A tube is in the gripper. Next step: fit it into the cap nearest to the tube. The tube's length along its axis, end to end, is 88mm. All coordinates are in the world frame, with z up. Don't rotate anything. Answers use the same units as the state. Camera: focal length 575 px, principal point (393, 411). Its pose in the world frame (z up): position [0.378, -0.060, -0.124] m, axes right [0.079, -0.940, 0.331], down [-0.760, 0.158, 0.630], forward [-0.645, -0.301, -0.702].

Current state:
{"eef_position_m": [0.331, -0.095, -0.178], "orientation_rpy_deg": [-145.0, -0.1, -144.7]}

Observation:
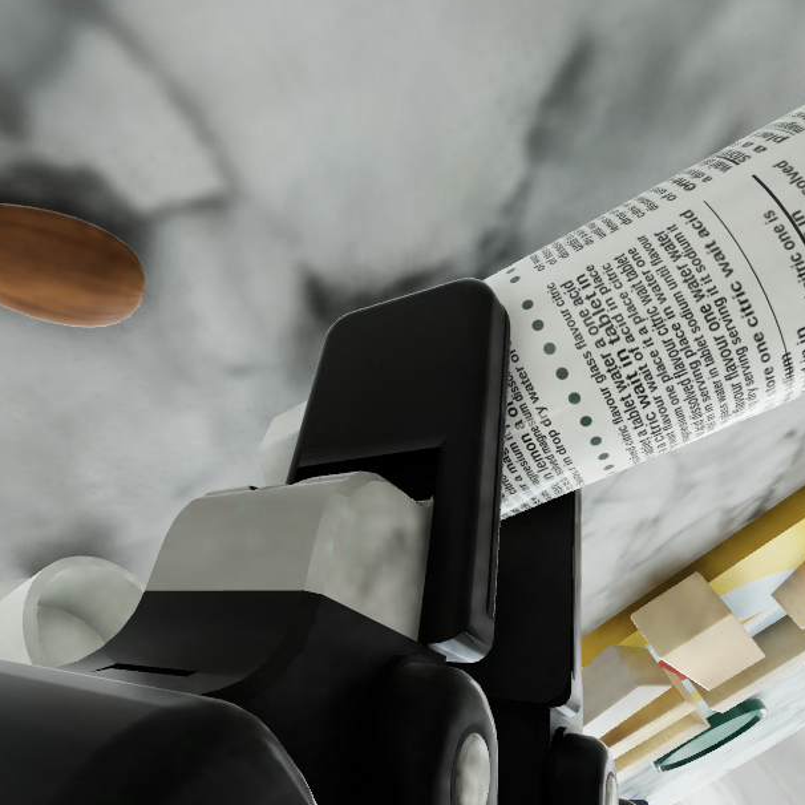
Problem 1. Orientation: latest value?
[-145.0, -0.1, -144.7]
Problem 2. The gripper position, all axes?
[0.331, -0.095, -0.178]
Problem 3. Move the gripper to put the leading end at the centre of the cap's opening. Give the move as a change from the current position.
[-0.021, 0.031, 0.002]
